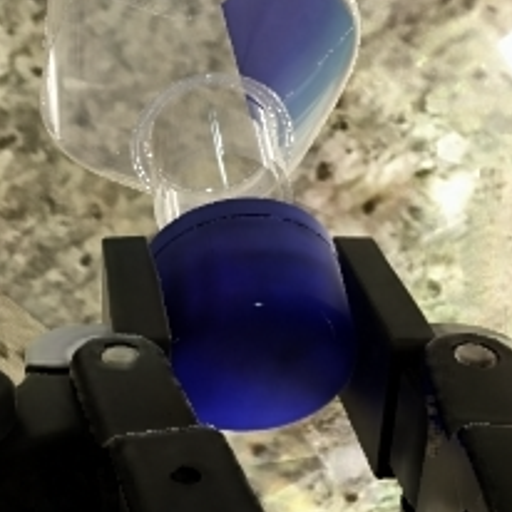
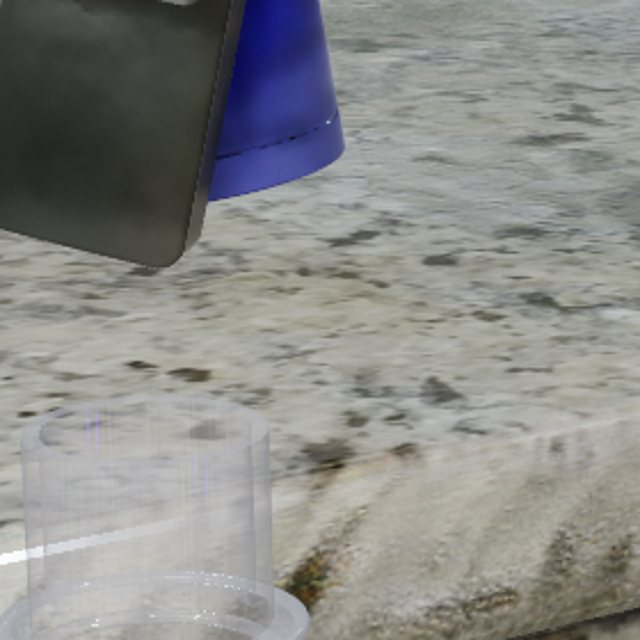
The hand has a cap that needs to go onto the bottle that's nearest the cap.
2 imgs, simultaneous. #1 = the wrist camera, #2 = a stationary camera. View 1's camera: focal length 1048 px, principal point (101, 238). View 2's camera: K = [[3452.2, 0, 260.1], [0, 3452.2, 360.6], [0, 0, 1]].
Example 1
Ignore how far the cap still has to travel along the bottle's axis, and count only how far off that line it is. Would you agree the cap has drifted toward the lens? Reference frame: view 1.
Yes

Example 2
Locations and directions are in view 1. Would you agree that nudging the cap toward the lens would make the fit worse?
Yes

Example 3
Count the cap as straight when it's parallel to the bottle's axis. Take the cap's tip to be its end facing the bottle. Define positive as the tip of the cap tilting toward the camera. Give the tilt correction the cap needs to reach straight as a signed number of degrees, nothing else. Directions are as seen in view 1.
-8

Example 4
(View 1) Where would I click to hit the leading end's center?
(237, 269)

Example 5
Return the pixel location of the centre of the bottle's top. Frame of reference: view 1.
(223, 205)

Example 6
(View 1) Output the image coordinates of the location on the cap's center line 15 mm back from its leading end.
(249, 340)

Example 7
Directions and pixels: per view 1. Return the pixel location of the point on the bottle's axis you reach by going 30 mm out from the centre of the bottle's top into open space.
(243, 310)

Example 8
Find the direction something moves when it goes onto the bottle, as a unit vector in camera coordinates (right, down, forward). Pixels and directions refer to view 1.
[-0.02, -0.59, 0.81]

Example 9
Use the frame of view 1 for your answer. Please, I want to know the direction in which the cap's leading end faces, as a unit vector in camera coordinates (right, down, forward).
[-0.03, -0.69, 0.72]

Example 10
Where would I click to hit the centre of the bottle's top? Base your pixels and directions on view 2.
(144, 429)

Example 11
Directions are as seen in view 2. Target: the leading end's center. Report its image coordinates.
(190, 175)

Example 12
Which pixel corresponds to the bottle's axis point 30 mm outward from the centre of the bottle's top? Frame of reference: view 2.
(133, 139)

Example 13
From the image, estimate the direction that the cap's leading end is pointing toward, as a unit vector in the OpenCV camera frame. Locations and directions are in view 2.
[0.16, 0.96, 0.24]

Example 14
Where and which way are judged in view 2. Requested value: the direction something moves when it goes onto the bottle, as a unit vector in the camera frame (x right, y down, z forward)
[0.03, 0.96, 0.26]

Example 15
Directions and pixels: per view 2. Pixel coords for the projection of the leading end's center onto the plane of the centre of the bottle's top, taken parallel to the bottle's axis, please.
(199, 428)

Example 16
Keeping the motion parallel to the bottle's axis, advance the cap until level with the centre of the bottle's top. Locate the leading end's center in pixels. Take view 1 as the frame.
(219, 180)
